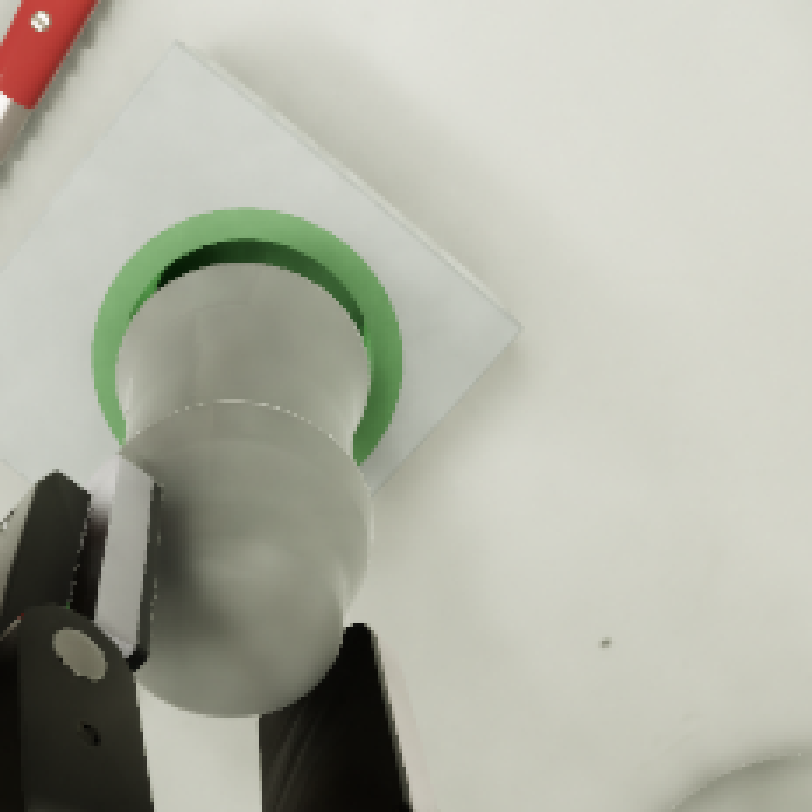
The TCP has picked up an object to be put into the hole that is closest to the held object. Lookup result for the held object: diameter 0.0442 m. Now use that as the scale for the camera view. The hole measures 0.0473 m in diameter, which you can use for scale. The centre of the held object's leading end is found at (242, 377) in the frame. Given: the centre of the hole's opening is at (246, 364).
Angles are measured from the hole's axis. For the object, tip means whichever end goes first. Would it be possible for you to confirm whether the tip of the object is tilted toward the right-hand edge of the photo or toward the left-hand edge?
It is tilted toward the left-hand edge.
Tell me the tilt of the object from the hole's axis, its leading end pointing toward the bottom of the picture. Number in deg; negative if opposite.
-12
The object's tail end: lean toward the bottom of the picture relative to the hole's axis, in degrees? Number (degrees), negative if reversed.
12
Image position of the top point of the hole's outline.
(248, 238)
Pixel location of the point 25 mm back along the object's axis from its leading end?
(238, 451)
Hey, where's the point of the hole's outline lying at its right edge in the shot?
(372, 368)
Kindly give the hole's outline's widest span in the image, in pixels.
251 px
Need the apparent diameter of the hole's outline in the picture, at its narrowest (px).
242 px
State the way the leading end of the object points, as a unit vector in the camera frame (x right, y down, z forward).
[0.09, -0.44, 0.89]
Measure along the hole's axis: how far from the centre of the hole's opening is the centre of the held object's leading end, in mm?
Unclear from nearly end-on: probably 10 to 31 mm. A look from the side would help.
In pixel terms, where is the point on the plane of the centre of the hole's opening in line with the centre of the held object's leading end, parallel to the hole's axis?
(247, 360)
